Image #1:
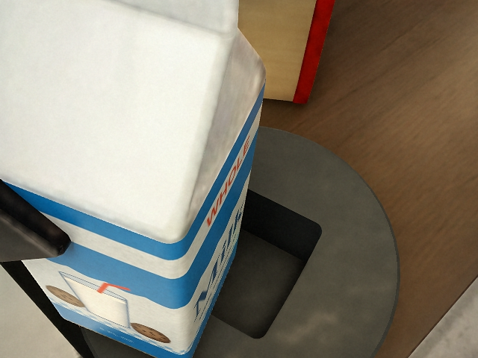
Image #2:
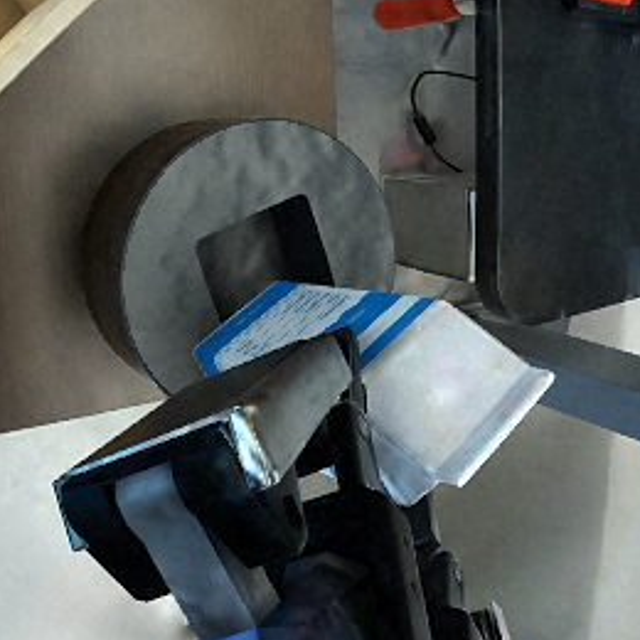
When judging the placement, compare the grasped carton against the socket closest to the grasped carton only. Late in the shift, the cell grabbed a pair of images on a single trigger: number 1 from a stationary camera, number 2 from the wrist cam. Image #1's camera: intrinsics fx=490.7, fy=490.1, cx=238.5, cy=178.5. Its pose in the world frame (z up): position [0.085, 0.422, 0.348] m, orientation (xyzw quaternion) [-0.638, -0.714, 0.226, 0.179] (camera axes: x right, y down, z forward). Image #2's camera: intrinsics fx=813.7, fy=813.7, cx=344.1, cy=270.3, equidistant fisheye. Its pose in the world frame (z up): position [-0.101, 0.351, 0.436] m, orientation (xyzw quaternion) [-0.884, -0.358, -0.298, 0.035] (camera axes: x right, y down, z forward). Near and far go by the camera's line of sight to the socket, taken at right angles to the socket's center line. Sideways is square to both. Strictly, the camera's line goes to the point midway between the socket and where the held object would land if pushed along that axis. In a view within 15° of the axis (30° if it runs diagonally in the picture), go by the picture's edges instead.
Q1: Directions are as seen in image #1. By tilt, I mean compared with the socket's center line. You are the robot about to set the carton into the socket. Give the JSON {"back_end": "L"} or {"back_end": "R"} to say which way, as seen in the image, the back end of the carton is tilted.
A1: {"back_end": "R"}
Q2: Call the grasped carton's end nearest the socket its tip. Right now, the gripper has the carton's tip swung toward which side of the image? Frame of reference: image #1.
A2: Left
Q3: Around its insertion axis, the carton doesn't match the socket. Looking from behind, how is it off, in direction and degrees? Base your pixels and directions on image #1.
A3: Counter-clockwise by 10°
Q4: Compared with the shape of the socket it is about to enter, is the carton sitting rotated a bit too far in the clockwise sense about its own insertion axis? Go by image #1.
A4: No
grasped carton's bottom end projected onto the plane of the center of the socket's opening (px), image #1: (155, 288)
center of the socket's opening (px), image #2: (270, 275)
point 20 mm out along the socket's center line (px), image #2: (302, 286)
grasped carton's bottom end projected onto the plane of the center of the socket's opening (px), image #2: (257, 356)
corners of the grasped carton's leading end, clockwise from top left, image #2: (188, 350), (277, 277), (330, 367), (248, 442)
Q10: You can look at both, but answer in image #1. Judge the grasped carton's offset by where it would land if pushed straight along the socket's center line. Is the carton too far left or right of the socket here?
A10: left
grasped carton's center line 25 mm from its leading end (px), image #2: (306, 371)
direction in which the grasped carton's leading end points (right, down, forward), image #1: [-0.08, 0.56, 0.82]
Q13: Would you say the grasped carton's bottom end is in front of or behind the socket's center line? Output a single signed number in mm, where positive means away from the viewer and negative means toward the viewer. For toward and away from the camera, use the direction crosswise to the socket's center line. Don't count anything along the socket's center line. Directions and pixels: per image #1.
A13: -5
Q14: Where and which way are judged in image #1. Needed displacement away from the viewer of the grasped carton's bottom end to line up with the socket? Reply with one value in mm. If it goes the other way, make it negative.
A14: 5
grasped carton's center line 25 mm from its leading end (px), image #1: (146, 245)
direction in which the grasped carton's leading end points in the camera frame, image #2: [-0.60, -0.05, 0.80]
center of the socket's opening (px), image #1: (234, 248)
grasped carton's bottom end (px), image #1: (152, 283)
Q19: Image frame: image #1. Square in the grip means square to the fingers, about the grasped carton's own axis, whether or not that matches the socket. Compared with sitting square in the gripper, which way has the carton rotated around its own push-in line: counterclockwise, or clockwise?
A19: It has rotated clockwise, by 2 degrees.
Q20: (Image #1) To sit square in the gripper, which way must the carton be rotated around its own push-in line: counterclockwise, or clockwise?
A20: It must be rotated counterclockwise, by 2 degrees.
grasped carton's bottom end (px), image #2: (262, 360)
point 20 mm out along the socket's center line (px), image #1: (231, 218)
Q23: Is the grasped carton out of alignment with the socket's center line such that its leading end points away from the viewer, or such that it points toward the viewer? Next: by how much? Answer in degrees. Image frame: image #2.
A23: 1 deg toward
